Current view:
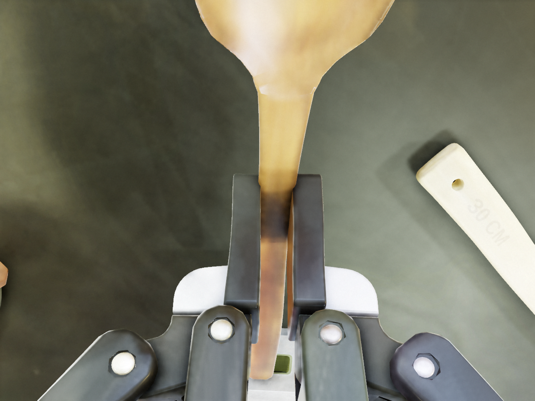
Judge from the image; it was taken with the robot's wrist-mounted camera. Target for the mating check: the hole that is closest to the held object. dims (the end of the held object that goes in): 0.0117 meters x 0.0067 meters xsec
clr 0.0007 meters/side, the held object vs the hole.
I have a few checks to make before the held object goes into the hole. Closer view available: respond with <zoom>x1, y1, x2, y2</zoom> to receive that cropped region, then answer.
<zoom>200, 301, 300, 401</zoom>
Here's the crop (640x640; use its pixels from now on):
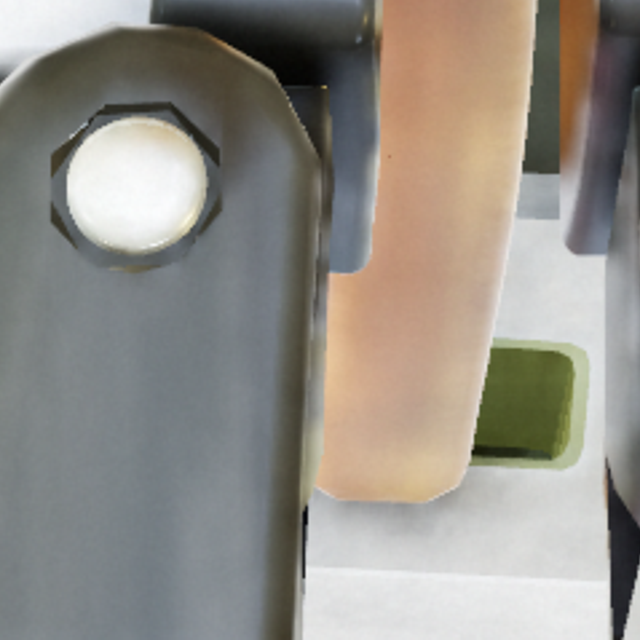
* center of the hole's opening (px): [482, 401]
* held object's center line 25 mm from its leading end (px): [398, 313]
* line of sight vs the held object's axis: 21°
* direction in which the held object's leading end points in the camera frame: [-0.04, 0.63, 0.78]
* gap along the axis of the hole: 1.1 mm
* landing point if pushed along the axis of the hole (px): [385, 468]
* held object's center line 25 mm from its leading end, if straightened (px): [399, 319]
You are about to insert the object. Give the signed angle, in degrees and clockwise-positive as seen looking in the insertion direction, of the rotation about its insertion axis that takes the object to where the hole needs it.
+2°
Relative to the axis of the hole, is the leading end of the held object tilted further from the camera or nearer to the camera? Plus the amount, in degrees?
1° nearer
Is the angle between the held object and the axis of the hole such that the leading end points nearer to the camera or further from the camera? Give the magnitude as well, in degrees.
1° nearer
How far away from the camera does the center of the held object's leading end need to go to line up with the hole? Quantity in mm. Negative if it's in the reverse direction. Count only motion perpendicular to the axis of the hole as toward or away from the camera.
5.7
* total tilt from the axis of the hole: 1°
